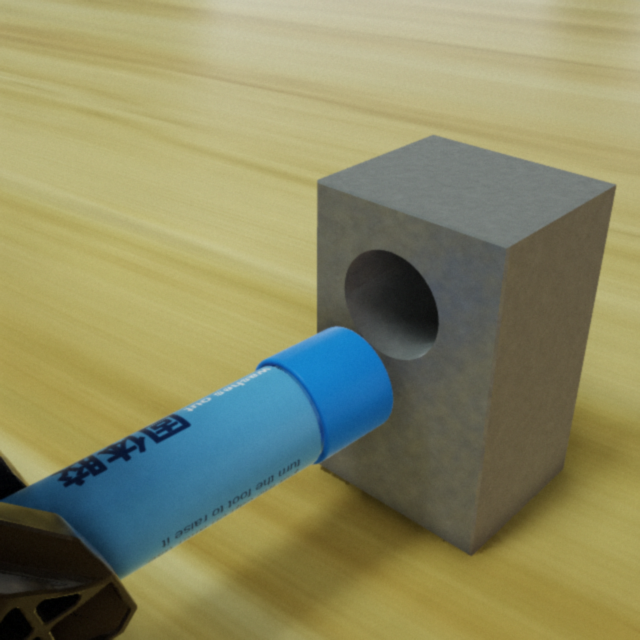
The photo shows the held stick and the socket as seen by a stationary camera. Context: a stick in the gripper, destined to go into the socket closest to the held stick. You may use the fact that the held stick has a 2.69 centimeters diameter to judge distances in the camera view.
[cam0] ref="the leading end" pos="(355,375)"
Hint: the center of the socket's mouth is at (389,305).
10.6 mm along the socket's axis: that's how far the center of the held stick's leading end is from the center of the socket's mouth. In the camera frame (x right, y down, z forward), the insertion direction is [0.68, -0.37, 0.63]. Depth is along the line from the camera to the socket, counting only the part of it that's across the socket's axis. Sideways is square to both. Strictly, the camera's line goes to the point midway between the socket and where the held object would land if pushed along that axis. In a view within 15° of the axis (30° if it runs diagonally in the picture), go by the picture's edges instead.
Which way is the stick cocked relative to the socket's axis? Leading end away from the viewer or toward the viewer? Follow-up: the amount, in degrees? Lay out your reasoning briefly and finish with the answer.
If it were straight, the stick would be seen about 51° from end-on
It's seen about 57° from end-on
Its back end leans 57 - 51 = 6° away from the viewer, so its leading end points toward the viewer
Answer: toward, 6°

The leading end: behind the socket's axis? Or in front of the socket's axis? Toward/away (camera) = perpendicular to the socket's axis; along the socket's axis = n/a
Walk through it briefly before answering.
Leading end at (355,375), socket at (389,305)
Gap along the axis ≈ 10.6 mm
Pushed straight in, it lands at (383,358)
Its miss has a component of 32.6 px away from the viewer
Scale that way ≈ 2.8 px/mm
Offset = 32.6 / 2.8 = 11.6 mm
Answer: behind

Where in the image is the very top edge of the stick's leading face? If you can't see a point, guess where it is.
(328,327)

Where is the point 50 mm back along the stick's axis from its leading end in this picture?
(179,473)

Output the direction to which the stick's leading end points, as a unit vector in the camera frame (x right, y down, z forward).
[0.75, -0.37, 0.54]
